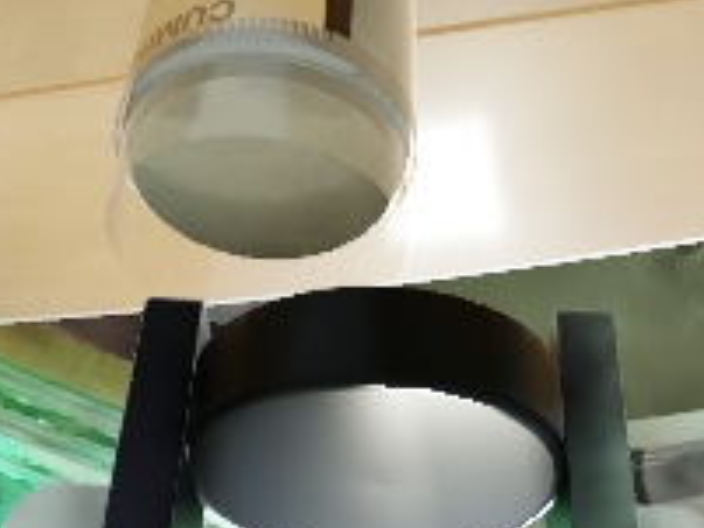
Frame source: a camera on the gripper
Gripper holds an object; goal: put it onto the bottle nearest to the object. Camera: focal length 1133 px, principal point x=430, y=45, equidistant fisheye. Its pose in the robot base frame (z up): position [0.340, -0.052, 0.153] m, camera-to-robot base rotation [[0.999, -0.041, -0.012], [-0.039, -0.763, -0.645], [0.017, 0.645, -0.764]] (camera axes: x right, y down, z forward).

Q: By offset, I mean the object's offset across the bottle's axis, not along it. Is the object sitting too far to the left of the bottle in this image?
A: No
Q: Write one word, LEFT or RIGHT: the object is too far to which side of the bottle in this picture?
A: RIGHT
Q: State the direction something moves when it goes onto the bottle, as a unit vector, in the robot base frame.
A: [0.00, 0.00, -1.00]
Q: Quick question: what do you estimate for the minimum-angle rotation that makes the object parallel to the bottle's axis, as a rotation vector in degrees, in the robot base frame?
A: [1, 0, 0]
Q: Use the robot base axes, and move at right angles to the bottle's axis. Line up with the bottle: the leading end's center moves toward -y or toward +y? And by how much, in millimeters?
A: 7 mm +y
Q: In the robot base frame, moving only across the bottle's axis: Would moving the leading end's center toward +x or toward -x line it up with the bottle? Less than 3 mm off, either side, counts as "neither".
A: -x
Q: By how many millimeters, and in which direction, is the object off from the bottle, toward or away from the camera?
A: 4 mm away from the camera
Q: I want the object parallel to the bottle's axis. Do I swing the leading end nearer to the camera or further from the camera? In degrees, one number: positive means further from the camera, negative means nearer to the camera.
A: -1
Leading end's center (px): x=377, y=396
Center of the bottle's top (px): x=261, y=175
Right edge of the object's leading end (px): x=558, y=403
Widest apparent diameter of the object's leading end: 370 px
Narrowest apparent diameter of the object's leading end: 198 px
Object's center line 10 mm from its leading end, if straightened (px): x=376, y=467
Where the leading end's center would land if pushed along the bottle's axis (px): x=380, y=203
